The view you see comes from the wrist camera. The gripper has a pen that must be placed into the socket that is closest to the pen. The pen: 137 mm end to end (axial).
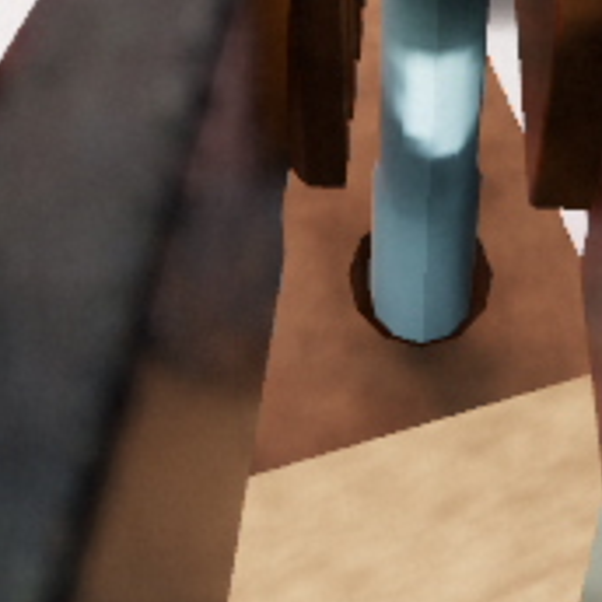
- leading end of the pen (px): (420, 298)

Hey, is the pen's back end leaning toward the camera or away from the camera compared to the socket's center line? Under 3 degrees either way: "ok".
ok

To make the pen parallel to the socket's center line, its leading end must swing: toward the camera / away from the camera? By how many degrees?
away, 1 degree
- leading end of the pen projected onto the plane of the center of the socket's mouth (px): (420, 309)

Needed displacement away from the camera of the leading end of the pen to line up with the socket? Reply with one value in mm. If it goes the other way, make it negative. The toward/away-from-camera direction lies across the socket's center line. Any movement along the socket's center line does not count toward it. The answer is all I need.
4.3

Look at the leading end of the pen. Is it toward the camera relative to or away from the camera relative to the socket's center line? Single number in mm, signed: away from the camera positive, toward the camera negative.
-4.3
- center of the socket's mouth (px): (420, 273)
